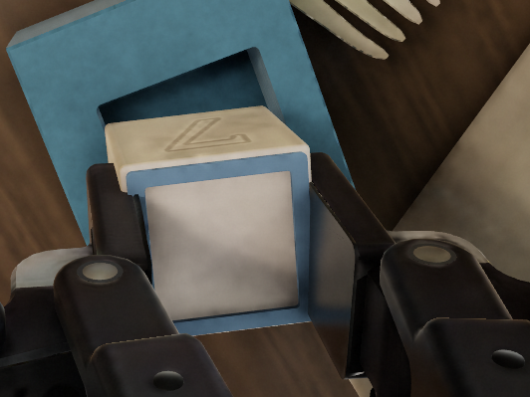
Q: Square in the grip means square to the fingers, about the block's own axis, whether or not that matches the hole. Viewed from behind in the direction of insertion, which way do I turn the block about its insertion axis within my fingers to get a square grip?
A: Clockwise
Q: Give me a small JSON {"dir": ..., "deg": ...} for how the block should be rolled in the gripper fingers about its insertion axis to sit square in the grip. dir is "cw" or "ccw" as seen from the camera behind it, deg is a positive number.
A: {"dir": "cw", "deg": 4}
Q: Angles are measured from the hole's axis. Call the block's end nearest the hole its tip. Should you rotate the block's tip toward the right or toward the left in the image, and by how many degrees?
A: Toward the right, 3°
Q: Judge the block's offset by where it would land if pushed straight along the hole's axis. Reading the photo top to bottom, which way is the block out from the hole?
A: Toward the bottom
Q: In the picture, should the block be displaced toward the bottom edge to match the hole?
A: No
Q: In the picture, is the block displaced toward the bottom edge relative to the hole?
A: Yes
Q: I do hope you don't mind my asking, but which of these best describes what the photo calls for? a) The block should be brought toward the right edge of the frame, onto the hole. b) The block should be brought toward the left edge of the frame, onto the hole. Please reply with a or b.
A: a
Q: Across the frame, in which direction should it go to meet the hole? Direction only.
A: right
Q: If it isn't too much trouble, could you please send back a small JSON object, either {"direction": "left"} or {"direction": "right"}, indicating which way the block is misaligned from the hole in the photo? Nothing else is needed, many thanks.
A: {"direction": "left"}
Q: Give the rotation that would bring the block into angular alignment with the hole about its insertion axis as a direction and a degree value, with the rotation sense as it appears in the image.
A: anticlockwise 15 deg
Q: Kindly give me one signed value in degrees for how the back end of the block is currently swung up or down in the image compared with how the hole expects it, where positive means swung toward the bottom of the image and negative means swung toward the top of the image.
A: +3°
